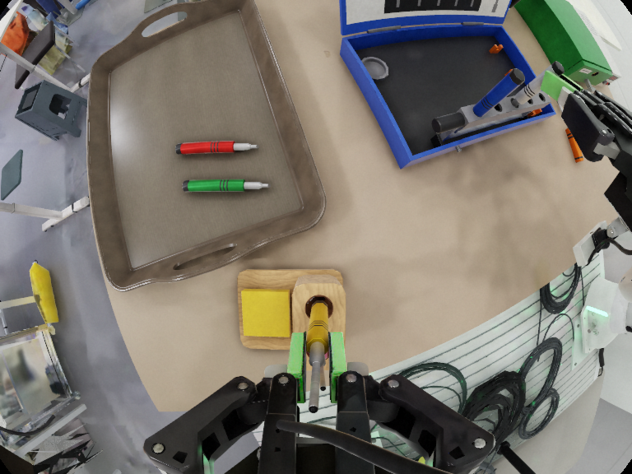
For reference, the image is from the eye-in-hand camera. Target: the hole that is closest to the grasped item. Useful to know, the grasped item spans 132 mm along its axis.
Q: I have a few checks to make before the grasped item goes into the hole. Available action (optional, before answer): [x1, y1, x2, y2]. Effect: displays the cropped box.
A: [270, 280, 370, 380]
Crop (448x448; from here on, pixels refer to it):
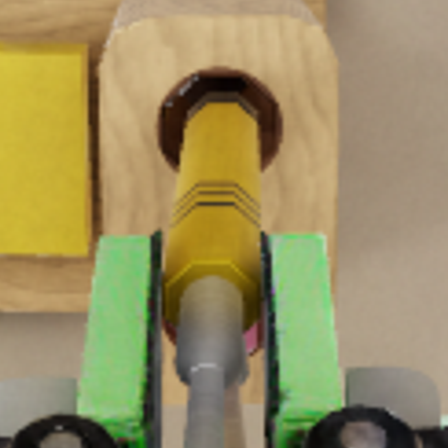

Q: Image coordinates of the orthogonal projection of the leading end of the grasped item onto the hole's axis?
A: (220, 133)

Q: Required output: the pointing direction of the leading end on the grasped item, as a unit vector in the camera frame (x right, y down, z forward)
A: [0.03, -0.06, 1.00]

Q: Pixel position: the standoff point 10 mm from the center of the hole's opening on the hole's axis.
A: (221, 141)

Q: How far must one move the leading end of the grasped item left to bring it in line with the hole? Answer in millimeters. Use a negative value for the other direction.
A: 0.5

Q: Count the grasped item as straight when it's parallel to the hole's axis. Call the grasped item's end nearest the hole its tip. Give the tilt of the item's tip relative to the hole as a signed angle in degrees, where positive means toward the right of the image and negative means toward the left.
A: +3.2°

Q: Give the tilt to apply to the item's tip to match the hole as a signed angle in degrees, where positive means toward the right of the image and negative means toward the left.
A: -3.2°

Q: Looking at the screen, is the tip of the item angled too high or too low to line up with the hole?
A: Too high

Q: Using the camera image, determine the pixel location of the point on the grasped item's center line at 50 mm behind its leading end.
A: (216, 228)

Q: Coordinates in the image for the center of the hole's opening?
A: (219, 128)

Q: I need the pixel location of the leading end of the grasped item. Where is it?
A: (222, 123)

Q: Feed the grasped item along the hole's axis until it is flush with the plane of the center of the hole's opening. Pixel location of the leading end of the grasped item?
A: (222, 119)
